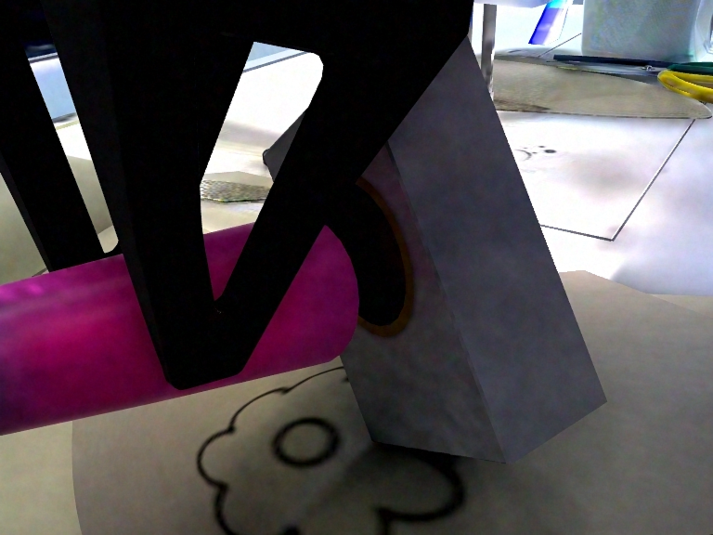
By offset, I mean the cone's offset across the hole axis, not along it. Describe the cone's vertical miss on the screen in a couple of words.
Too far down

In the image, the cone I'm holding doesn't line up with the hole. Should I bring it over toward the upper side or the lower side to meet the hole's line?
upper

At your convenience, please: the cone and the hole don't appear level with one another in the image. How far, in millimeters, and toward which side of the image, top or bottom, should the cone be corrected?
Toward the top, 3 mm

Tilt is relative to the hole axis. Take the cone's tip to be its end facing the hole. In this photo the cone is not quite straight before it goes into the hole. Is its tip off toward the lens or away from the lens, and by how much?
Away from the lens, 19.9°

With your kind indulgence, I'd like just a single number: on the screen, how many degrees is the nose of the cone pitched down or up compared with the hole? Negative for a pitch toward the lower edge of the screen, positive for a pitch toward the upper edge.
-5.8°

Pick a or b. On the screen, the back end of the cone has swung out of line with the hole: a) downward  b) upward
b

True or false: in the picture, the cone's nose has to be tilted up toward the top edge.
True
